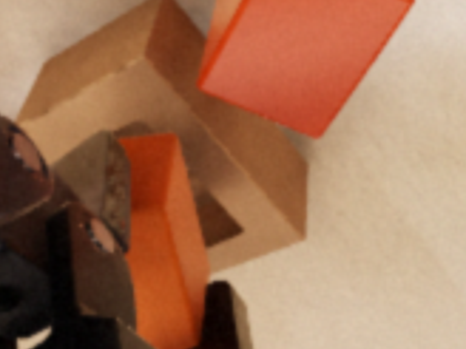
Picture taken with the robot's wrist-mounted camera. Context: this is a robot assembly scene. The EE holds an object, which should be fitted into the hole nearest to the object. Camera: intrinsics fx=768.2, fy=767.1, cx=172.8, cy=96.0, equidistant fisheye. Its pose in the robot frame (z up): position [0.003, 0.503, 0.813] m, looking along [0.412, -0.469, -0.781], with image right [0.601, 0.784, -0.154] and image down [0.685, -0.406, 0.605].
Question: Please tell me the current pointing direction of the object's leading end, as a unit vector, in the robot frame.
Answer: [0.12, -0.16, -0.98]
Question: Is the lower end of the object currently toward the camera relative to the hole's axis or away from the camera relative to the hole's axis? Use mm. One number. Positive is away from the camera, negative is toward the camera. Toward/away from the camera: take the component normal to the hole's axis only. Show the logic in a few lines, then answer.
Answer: Leading end at x=151, y=209, hole at x=156, y=196
Gap along the axis ≈ 12.3 mm
Pushed straight in, it lands at x=161, y=170
Its miss has a component of 26.0 px toward the camera
Scale that way ≈ 3.05 px/mm
Offset = 26.0 / 3.05 = 8.5 mm
Answer: -8.5
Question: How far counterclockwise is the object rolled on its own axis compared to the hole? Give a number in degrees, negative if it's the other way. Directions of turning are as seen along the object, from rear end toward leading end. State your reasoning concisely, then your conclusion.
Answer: Across its leading end, its midline runs from x=108, y=214 to x=195, y=203
Matched to the hole, that would run from x=116, y=228 to x=188, y=189
So it's rolled about 24° clockwise
Answer: -24
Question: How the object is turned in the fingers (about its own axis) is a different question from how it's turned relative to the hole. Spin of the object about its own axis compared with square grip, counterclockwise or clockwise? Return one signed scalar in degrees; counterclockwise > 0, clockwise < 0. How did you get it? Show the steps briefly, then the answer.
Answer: Across its leading end, its midline runs from x=108, y=214 to x=195, y=203
Square in the fingers, that would run from x=115, y=226 to x=189, y=190
So it's rolled about 21° clockwise
Answer: -21
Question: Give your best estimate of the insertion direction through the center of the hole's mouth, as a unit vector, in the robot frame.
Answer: [0.00, 0.00, -1.00]
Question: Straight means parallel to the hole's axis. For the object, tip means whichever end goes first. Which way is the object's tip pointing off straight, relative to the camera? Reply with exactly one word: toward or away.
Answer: away
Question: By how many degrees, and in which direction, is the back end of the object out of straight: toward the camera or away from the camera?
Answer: 12°, toward the camera
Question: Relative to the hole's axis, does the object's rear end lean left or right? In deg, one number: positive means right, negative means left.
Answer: 1
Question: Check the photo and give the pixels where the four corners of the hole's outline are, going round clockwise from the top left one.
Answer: x=62, y=156, x=139, y=116, x=247, y=233, x=170, y=262
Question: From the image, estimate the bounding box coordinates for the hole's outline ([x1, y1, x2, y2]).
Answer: [62, 116, 247, 262]
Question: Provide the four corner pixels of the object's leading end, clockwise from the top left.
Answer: x=86, y=140, x=177, y=127, x=212, y=271, x=129, y=279
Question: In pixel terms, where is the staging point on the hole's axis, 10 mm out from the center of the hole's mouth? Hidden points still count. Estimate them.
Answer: x=148, y=227
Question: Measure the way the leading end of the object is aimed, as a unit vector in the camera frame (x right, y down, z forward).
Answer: [0.10, -0.44, 0.89]
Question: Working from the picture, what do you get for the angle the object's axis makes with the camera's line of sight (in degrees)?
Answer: 36
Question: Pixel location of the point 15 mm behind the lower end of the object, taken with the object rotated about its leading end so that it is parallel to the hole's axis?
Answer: x=138, y=261
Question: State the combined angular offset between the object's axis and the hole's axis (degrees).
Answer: 12
